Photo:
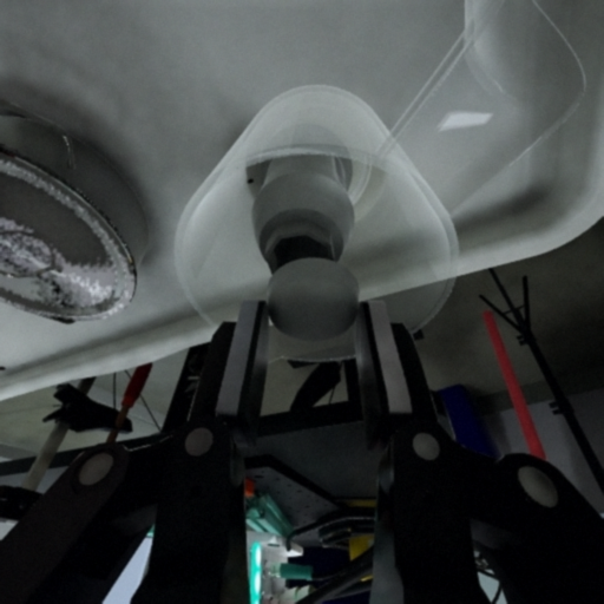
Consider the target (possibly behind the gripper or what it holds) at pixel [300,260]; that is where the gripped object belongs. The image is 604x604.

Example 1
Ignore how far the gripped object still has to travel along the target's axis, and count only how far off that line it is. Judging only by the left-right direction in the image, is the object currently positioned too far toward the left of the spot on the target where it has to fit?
No
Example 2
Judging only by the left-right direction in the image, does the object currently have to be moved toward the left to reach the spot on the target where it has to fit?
Yes
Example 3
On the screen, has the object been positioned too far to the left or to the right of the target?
It has been positioned too far to the right.
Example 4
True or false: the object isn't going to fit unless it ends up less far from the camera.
True
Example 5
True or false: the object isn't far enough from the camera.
False
